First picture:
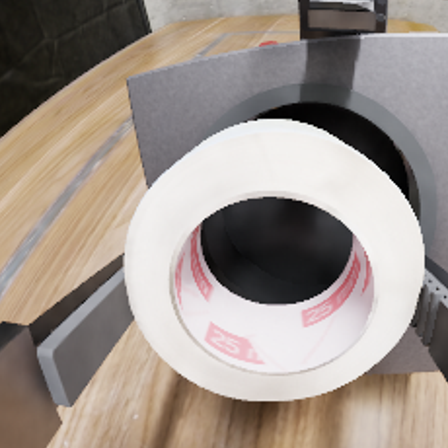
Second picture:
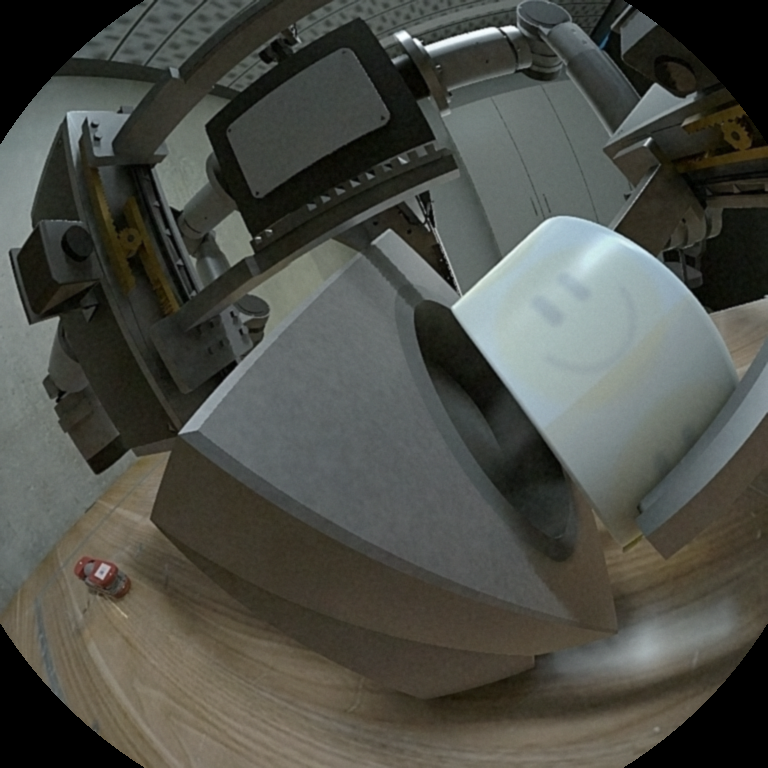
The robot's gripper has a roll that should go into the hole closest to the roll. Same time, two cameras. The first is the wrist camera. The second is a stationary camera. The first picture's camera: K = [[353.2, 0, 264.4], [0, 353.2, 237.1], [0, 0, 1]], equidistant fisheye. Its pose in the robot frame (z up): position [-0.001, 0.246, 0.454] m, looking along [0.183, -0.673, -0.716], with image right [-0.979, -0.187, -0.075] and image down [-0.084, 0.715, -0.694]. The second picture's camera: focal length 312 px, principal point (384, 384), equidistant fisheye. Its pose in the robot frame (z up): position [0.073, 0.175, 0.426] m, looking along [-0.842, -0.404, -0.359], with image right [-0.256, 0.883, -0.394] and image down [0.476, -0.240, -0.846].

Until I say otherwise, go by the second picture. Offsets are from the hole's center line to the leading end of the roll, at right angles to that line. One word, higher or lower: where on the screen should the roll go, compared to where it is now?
higher
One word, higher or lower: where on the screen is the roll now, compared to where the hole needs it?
lower
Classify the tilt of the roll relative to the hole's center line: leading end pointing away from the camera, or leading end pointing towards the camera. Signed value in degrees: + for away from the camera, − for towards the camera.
-8
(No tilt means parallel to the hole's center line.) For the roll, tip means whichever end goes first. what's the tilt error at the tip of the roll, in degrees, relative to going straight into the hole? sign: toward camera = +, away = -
+8°
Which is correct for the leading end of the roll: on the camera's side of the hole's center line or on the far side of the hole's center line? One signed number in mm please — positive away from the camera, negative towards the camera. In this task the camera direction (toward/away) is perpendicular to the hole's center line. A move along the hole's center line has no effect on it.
-5.1
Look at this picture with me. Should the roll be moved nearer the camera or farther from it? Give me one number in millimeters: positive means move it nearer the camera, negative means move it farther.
-5.1 mm
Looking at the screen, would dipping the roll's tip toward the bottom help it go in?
No
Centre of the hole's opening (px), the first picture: (305, 219)
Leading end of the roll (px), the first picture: (271, 239)
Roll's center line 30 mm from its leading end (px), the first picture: (270, 297)
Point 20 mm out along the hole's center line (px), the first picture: (298, 248)
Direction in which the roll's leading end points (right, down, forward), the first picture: [0.03, -0.40, 0.92]
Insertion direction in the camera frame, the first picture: [0.20, -0.40, 0.90]
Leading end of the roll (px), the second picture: (545, 425)
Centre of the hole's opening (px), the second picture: (507, 407)
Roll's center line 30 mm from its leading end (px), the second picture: (640, 341)
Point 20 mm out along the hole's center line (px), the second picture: (573, 362)
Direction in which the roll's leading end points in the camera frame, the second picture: [-0.69, 0.63, 0.36]
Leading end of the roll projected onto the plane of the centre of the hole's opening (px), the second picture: (519, 440)
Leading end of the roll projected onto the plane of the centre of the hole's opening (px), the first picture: (276, 230)
